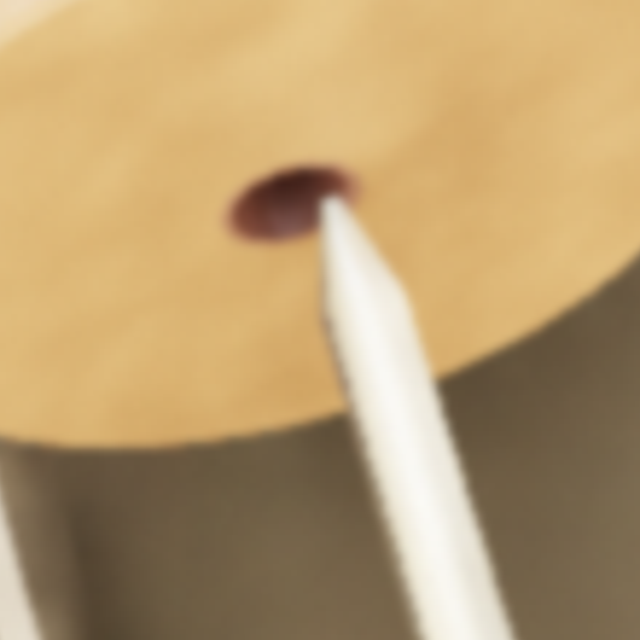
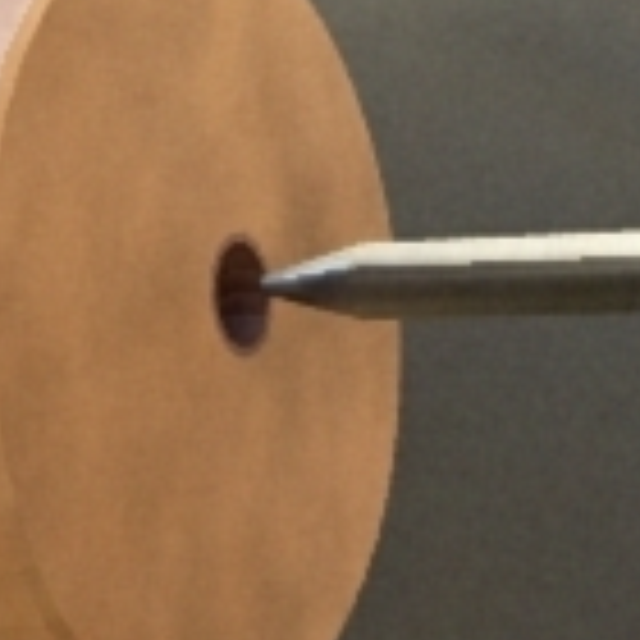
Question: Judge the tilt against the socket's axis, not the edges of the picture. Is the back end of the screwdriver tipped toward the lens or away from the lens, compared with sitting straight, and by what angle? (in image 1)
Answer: Away from the lens, 4°

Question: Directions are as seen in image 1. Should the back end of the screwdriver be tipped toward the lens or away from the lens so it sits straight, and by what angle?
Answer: Toward the lens, 4°

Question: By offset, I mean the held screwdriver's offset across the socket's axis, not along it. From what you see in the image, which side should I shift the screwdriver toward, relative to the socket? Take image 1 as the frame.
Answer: The left

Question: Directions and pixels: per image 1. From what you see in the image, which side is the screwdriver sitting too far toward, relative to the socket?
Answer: The right

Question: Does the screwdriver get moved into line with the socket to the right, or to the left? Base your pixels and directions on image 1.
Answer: left
